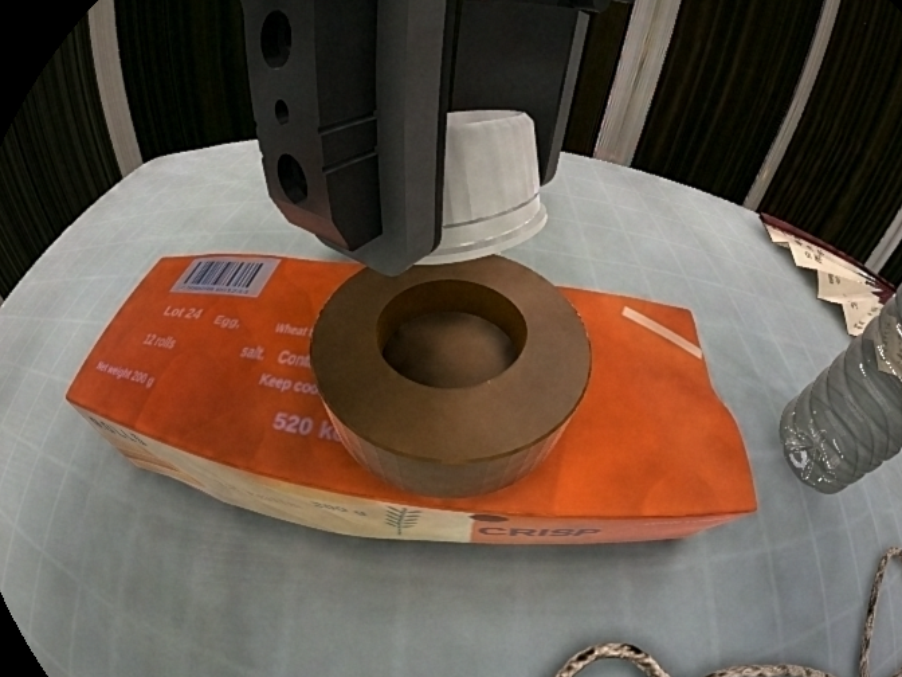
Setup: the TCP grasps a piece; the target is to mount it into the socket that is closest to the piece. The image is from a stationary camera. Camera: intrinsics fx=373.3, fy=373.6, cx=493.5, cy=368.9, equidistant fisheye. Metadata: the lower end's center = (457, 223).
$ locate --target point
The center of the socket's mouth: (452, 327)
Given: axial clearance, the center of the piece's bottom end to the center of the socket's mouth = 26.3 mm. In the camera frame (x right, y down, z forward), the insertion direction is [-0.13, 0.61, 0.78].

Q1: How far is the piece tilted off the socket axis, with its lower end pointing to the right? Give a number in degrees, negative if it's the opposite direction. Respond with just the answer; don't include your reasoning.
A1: 11
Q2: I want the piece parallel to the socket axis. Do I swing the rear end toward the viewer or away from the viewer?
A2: toward
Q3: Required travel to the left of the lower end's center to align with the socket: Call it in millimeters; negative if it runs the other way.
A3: -0.6
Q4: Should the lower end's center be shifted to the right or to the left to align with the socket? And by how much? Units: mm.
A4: 0.6 mm right
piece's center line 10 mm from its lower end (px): (451, 169)
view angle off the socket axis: 44°
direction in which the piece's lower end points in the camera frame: [0.07, 0.72, 0.69]
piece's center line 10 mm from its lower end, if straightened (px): (462, 171)
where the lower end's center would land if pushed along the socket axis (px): (450, 326)
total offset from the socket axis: 0.6 mm
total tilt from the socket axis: 14°
